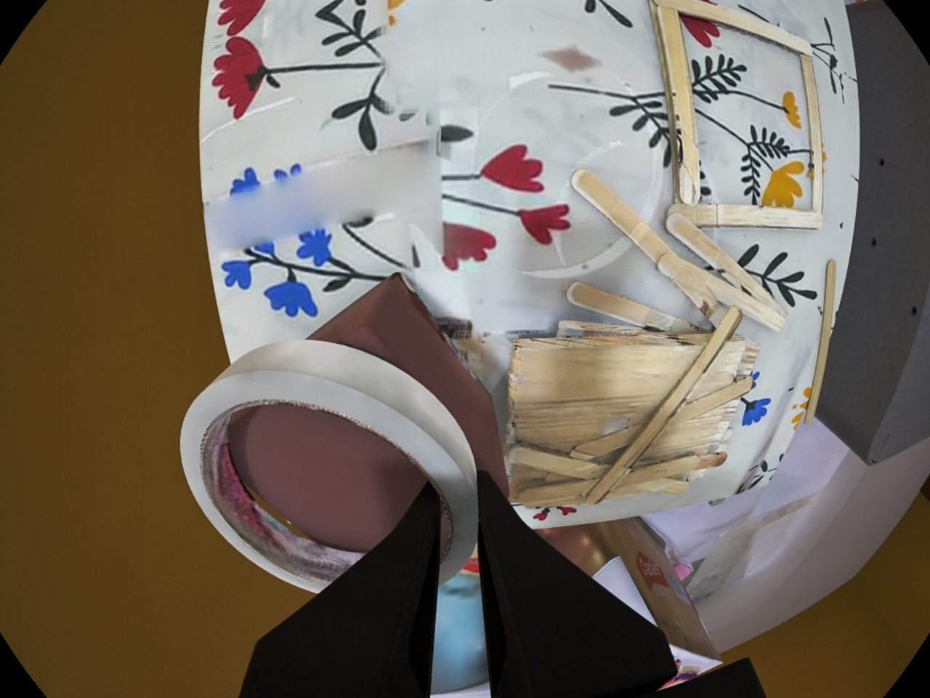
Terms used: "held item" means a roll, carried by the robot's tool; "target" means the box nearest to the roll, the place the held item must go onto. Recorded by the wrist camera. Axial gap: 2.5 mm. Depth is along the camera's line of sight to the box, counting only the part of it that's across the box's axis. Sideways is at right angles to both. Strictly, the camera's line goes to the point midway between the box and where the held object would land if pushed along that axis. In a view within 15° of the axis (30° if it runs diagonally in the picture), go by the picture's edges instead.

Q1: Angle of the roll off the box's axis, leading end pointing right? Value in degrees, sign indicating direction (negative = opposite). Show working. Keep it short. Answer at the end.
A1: Leading end at x=332, y=480
10 mm back along its center line: x=324, y=502
If it were straight, that would be at x=325, y=502
The difference has a component of 0.5 px left
At about 3.21 px/mm, that's 0.5 / 3.21 = 0.2 mm
Its tail end leans asin(0.2 / 10) = 1° that way, so its leading end points right
Final answer: +1
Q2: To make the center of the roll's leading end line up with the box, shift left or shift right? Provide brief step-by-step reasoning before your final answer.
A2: Leading end at x=332, y=480, box at x=348, y=481
Gap along the axis ≈ 2.5 mm
Pushed straight on, it lands at x=334, y=475
Its miss has a component of 15.3 px left
Scale that way ≈ 2.97 px/mm
Offset = 15.3 / 2.97 = 5.2 mm
Final answer: Right
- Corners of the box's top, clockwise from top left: x=205, y=448, x=364, y=327, x=511, y=500, x=344, y=566
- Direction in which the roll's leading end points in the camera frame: [-0.02, -0.40, 0.91]
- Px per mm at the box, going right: 3.0
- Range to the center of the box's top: 13.1 cm
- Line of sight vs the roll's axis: 48 deg
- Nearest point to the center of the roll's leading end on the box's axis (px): x=347, y=486
